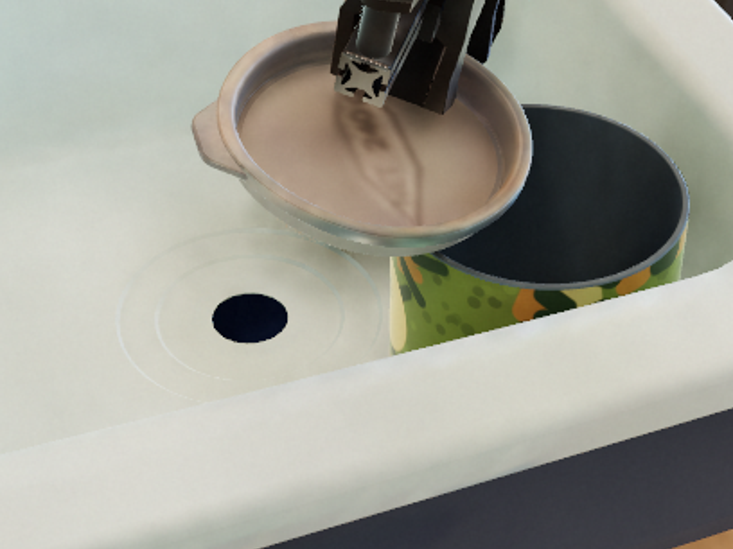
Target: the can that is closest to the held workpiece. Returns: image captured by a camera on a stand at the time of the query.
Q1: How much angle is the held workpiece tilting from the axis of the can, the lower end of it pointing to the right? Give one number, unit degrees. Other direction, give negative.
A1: -11

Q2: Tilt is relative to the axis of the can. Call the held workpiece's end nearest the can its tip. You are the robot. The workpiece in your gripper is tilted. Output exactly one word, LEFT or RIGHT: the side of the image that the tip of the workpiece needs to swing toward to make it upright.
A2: RIGHT

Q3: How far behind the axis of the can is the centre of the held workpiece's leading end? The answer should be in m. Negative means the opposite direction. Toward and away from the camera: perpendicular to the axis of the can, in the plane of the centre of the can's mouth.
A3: +0.0005

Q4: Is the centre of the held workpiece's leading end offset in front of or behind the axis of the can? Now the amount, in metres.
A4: behind, 0.0005 m

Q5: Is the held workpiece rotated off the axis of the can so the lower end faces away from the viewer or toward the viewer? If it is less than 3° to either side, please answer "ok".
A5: away

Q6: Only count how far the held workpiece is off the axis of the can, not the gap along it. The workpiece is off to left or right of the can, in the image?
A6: Left

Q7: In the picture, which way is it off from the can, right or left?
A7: left

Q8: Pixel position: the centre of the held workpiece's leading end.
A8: (369, 152)

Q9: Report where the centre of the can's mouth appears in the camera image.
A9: (540, 188)

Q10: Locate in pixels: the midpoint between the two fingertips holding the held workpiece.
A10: (411, 64)

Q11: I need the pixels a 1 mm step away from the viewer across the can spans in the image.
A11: 2.9

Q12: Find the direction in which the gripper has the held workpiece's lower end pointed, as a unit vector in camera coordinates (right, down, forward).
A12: [-0.23, 0.74, 0.64]

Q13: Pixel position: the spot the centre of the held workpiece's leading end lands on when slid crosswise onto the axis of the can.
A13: (542, 161)

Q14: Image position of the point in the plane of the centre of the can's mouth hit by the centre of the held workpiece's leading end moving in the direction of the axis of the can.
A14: (369, 180)

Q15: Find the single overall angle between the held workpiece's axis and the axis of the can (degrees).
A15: 13°
